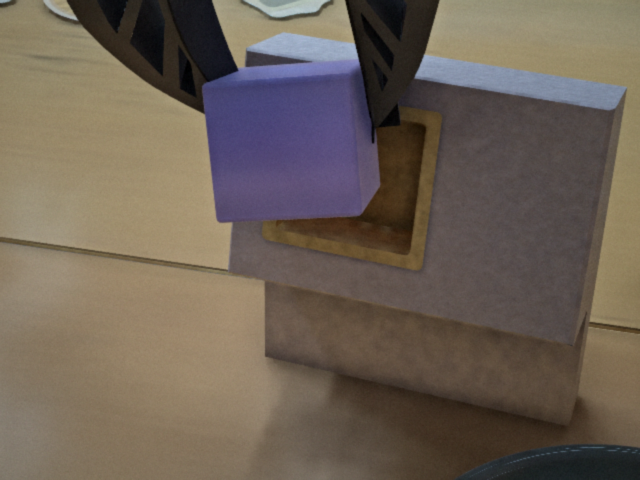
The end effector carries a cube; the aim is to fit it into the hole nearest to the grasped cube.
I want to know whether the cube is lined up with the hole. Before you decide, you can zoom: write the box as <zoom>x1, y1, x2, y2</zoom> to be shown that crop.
<zoom>30, 0, 410, 380</zoom>
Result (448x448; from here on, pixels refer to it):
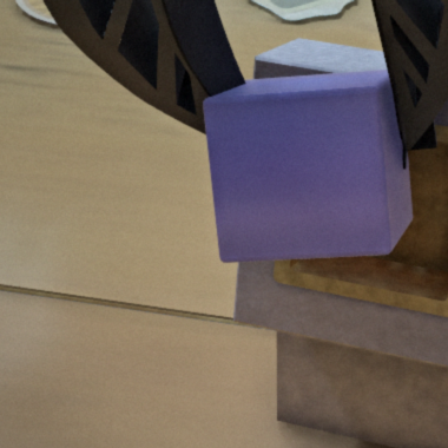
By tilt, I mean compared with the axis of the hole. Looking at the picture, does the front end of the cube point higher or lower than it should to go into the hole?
lower
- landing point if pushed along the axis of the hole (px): [336, 145]
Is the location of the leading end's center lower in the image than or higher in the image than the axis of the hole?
higher
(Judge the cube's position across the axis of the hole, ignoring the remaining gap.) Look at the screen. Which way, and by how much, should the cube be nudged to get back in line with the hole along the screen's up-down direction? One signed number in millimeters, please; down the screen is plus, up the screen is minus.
+12 mm
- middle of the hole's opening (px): [375, 210]
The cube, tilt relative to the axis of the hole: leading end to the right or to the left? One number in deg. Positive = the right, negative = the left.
-8
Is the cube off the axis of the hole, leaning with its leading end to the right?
no
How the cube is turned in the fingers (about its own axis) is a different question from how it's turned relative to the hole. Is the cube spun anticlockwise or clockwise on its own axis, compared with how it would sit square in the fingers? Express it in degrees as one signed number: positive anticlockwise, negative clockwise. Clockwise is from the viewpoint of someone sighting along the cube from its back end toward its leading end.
-1
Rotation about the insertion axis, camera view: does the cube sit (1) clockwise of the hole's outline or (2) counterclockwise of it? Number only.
2
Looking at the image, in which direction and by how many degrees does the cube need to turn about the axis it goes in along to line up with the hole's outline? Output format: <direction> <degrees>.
clockwise 12
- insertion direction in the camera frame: [0.31, -0.28, 0.91]
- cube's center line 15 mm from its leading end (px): [312, 163]
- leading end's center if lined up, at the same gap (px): [368, 216]
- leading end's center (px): [328, 150]
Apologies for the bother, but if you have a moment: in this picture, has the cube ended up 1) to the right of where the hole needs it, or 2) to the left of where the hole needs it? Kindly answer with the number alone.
2
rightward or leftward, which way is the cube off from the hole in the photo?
leftward
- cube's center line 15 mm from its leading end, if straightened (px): [300, 168]
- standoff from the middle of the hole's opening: 5 mm
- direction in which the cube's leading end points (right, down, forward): [0.18, -0.24, 0.96]
